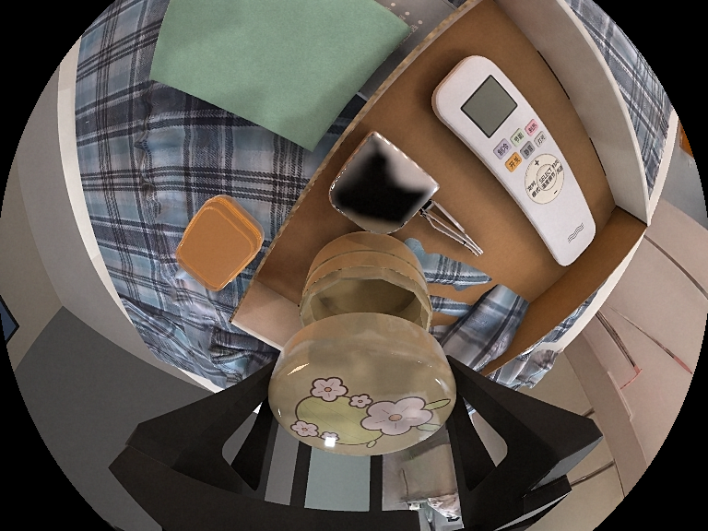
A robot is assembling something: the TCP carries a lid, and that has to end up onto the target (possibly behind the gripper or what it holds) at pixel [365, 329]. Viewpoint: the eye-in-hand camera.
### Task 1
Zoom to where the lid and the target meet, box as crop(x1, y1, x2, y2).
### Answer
crop(240, 261, 510, 531)
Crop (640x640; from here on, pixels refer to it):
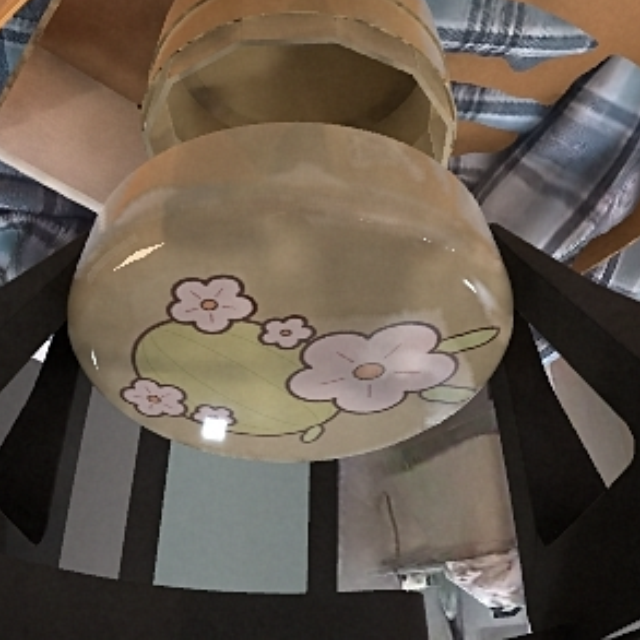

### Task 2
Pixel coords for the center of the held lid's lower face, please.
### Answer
[290, 293]

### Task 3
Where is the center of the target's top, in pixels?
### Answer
[298, 162]

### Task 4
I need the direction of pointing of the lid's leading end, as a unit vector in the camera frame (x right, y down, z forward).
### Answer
[0.02, -0.35, 0.94]

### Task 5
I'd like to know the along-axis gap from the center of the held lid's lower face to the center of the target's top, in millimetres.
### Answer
32.2 mm

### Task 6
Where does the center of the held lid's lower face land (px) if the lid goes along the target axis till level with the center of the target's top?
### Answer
[293, 164]

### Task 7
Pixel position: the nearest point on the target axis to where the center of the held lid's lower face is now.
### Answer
[296, 291]

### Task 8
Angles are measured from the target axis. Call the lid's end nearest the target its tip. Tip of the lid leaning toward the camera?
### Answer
No

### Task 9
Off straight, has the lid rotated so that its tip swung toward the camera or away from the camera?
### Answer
Away from the camera

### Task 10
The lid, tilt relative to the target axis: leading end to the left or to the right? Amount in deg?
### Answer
Left, 1 deg

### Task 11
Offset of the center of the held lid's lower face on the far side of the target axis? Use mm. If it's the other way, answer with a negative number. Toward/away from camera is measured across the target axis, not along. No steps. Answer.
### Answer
0.7
